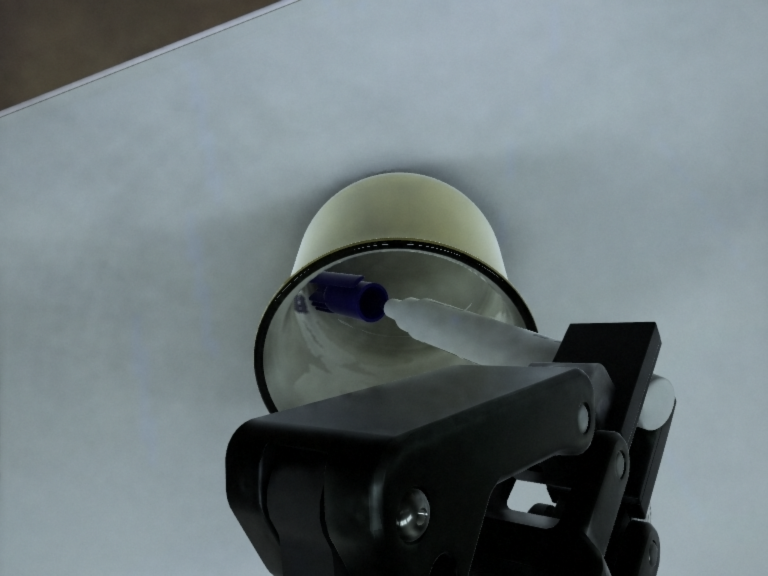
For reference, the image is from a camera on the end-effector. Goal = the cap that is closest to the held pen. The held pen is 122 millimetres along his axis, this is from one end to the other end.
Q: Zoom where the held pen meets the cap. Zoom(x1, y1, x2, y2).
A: zoom(340, 250, 440, 350)
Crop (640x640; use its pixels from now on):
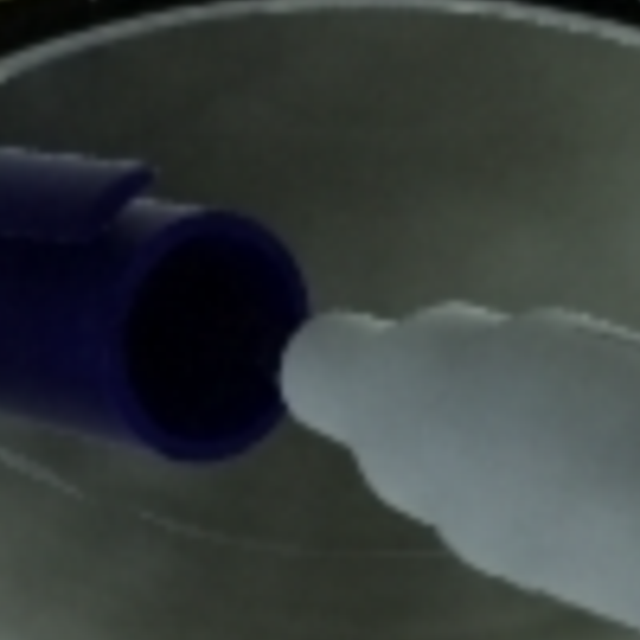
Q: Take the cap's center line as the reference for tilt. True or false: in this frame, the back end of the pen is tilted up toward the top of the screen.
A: False
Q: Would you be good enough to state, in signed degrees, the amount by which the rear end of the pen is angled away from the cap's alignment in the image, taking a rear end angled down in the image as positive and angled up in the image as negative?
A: +5°
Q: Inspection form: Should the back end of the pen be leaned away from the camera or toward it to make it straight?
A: The back end should be leaned 4° away from the camera.
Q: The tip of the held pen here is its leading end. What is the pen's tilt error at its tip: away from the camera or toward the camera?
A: The tip is off by 4° away from the camera.
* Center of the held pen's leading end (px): [267, 346]
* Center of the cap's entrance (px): [212, 338]
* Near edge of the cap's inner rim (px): [126, 321]
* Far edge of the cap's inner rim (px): [295, 354]
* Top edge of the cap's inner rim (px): [232, 233]
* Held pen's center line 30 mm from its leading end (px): [550, 449]
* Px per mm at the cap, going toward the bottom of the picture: 16.2
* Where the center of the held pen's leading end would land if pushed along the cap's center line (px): [215, 336]
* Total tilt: 7°
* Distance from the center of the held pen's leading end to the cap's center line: 0 mm
